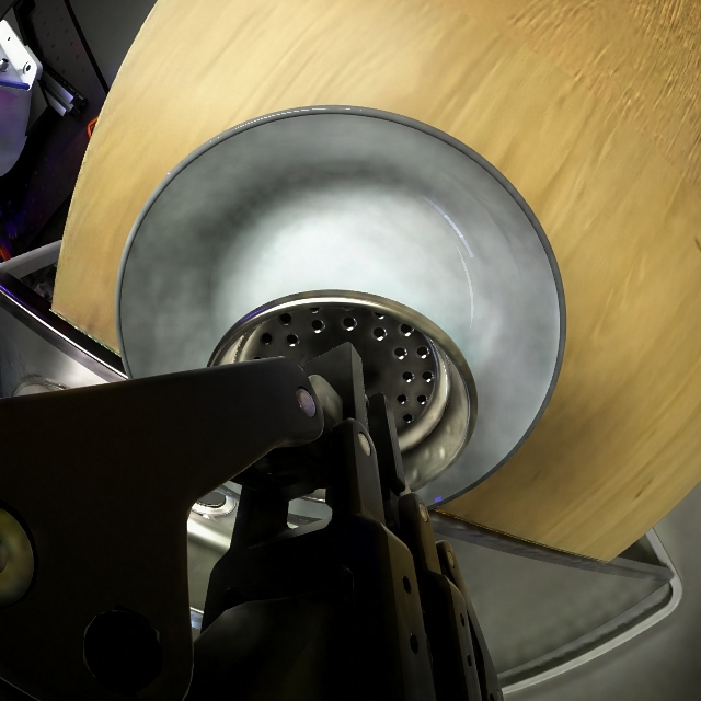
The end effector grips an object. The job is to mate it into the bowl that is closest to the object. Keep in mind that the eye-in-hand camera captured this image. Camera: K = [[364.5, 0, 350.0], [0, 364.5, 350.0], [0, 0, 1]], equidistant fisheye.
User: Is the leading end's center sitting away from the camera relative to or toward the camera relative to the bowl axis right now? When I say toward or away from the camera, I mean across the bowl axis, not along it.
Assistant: toward
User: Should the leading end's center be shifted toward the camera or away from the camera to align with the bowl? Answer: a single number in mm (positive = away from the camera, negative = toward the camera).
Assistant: 1.6
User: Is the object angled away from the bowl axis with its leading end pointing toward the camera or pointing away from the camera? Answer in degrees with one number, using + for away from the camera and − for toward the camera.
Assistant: -5
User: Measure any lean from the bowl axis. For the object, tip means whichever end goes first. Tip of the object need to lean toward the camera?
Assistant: No
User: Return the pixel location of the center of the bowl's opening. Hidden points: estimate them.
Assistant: (329, 374)
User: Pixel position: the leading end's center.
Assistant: (341, 379)
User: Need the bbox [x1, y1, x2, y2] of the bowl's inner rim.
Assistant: [120, 114, 560, 522]
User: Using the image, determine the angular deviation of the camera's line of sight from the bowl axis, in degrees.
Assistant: 31
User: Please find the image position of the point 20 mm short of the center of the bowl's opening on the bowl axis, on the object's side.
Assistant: (324, 407)
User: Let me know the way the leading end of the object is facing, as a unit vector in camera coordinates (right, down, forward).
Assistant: [0.04, -0.53, 0.85]
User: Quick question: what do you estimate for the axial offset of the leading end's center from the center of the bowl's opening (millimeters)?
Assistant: 5.1
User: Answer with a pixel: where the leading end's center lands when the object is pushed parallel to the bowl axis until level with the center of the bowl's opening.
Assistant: (342, 372)
